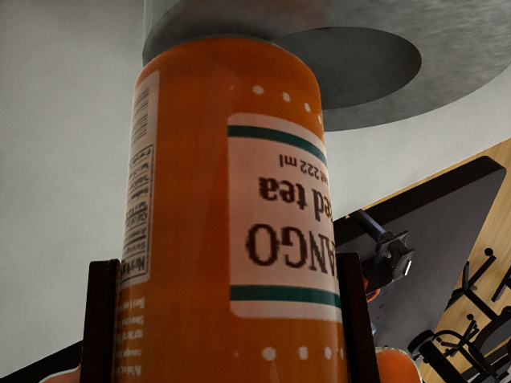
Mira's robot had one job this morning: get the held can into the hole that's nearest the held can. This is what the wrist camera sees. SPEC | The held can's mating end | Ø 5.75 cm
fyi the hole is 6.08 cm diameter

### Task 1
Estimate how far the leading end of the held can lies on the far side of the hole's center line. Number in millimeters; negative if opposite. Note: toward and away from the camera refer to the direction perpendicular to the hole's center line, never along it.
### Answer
-7.5
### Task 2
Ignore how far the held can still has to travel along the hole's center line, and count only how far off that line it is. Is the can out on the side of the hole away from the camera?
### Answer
No
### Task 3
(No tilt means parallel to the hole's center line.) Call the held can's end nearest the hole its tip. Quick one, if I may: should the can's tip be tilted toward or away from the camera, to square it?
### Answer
Toward
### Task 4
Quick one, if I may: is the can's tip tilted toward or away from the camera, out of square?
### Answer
Away
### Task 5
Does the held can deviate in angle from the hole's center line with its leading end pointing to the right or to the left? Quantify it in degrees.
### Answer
left, 1°
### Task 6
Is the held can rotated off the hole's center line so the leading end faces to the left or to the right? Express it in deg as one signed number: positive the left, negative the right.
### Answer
+1
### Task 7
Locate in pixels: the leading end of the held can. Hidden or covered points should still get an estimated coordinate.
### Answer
(227, 83)
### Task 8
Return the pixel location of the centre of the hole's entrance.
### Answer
(325, 76)
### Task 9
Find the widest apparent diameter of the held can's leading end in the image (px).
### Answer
156 px
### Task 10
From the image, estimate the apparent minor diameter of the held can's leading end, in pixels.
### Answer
90 px
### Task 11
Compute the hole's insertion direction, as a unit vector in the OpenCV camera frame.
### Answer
[-0.02, -0.98, 0.20]
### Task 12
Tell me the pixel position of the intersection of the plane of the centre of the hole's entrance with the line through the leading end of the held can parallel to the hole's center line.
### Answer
(227, 70)
